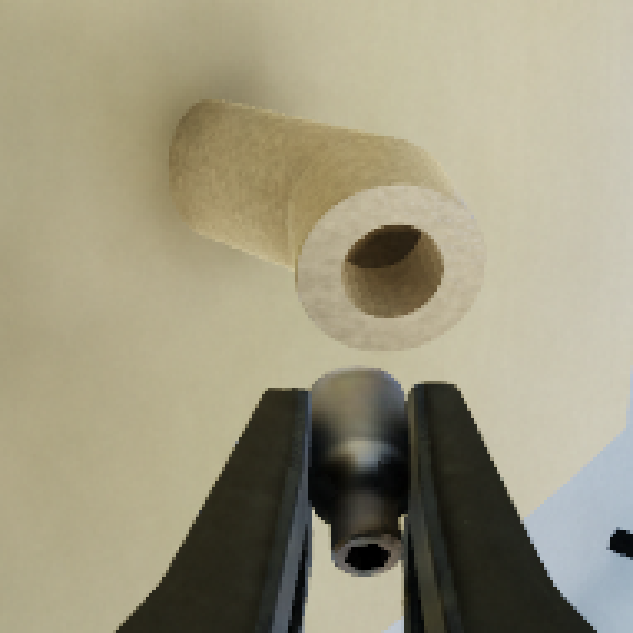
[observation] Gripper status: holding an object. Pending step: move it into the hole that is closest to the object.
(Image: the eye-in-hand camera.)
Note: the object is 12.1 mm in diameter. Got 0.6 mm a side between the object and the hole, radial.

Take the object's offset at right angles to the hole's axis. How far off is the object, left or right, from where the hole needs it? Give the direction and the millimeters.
8.7 mm left
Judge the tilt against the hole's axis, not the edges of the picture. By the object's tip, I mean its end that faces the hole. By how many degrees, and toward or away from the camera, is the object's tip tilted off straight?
6 degrees, toward the camera.
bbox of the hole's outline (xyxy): [341, 224, 443, 318]
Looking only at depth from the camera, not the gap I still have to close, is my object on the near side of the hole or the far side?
It's on the far side.
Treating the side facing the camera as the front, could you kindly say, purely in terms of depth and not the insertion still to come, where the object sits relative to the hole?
Behind it
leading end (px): [354, 401]
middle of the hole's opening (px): [392, 272]
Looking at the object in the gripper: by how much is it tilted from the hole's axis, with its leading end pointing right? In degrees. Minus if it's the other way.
5
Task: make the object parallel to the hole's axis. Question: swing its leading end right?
no
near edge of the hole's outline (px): [380, 226]
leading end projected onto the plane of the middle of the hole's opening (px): [340, 339]
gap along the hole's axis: 0.0142 m
